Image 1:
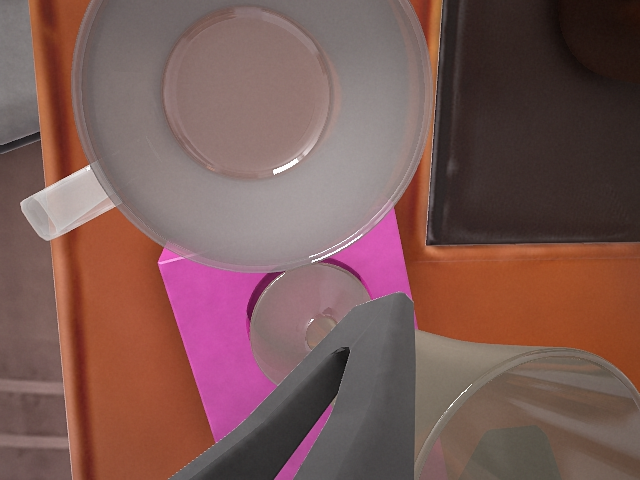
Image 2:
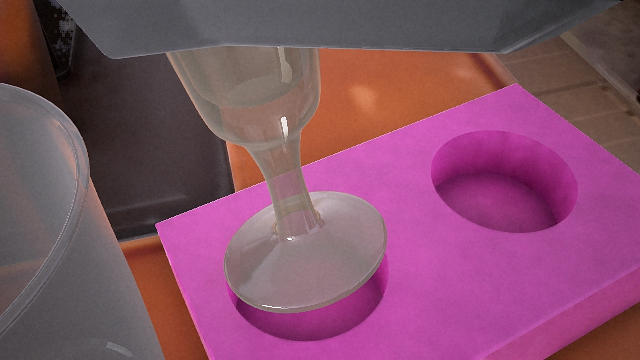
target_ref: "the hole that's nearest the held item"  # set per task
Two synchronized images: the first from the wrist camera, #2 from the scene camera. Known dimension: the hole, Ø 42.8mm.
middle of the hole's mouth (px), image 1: (311, 318)
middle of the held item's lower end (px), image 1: (313, 327)
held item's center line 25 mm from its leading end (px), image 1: (344, 348)
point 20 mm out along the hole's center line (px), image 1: (319, 343)
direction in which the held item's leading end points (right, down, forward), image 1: [-0.36, -0.09, 0.93]
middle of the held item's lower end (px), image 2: (305, 248)
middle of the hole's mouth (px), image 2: (307, 266)
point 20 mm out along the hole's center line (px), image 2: (303, 217)
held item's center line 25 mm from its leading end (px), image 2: (279, 168)
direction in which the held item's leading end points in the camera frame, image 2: [0.22, 0.80, 0.56]
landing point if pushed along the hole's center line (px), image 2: (306, 267)
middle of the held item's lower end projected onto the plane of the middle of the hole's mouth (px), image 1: (310, 318)
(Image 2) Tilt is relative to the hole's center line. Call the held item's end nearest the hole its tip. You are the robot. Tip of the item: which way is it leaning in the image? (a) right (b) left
a
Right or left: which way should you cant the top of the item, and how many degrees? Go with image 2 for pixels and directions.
Right, 10.6 degrees
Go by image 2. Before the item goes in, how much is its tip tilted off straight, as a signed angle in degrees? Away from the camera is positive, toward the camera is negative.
-11.6°
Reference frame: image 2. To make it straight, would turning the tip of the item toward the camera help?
No
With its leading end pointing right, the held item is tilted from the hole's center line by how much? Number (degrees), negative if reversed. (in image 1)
-15.0
